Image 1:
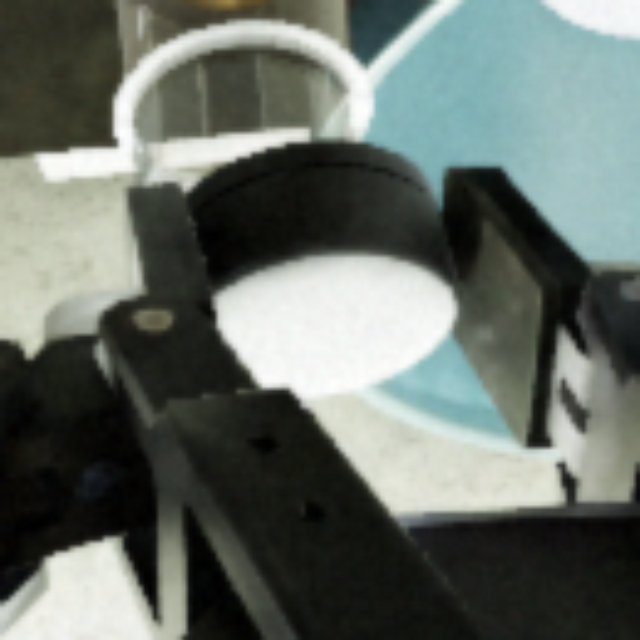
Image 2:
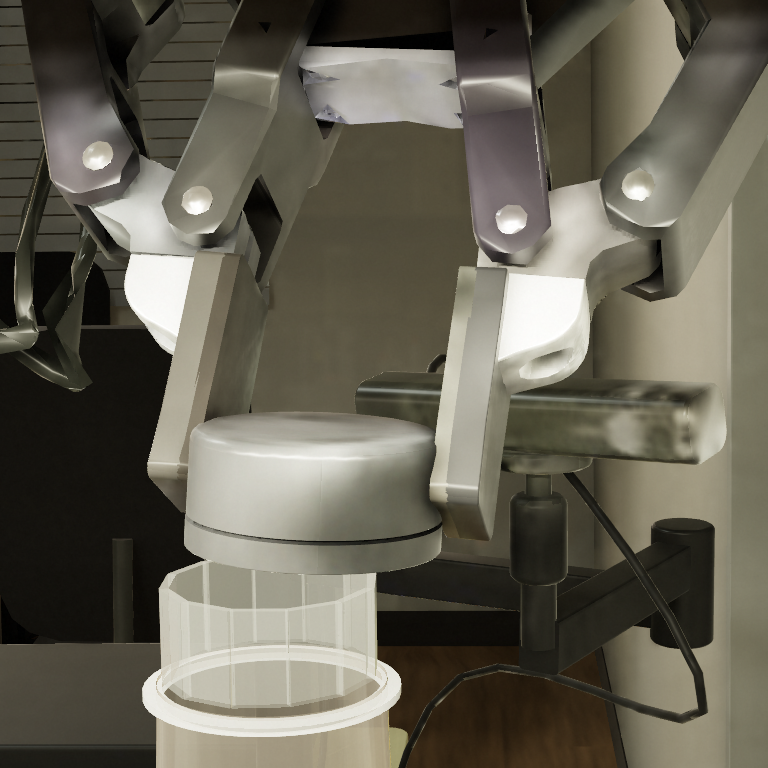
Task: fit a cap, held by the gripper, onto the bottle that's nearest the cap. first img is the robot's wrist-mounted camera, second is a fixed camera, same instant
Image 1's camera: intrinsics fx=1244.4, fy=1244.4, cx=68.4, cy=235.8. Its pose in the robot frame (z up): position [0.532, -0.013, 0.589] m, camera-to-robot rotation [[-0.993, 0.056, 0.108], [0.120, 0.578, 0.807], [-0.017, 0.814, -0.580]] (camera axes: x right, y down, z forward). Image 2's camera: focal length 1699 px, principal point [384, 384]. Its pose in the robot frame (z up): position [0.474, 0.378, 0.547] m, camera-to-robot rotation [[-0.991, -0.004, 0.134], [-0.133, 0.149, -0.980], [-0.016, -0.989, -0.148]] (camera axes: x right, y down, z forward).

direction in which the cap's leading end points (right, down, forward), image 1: [-0.05, -0.79, 0.61]
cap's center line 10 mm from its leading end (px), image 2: [316, 482]

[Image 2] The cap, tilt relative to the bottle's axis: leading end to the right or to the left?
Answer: left
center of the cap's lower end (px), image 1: [297, 226]
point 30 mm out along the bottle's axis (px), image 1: [262, 386]
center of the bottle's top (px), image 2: [268, 580]

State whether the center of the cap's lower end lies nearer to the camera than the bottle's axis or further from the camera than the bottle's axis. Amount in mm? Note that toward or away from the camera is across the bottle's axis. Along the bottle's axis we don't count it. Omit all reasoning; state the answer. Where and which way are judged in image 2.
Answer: 1 mm nearer
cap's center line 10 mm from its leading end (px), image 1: [309, 283]
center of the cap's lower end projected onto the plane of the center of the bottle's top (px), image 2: [313, 579]
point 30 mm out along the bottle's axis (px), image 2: [263, 383]
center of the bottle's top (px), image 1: [247, 203]
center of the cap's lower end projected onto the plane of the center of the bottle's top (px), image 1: [294, 198]

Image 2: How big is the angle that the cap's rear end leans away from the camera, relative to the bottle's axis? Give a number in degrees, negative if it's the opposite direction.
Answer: 1
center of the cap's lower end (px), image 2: [312, 547]

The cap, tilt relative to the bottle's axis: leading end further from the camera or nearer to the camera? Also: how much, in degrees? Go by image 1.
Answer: 2° further

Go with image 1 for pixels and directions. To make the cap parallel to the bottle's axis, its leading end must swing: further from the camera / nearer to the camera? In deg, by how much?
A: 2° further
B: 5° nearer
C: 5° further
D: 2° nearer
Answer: D

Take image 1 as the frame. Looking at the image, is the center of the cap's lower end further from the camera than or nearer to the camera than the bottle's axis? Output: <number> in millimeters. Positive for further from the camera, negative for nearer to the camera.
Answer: 0
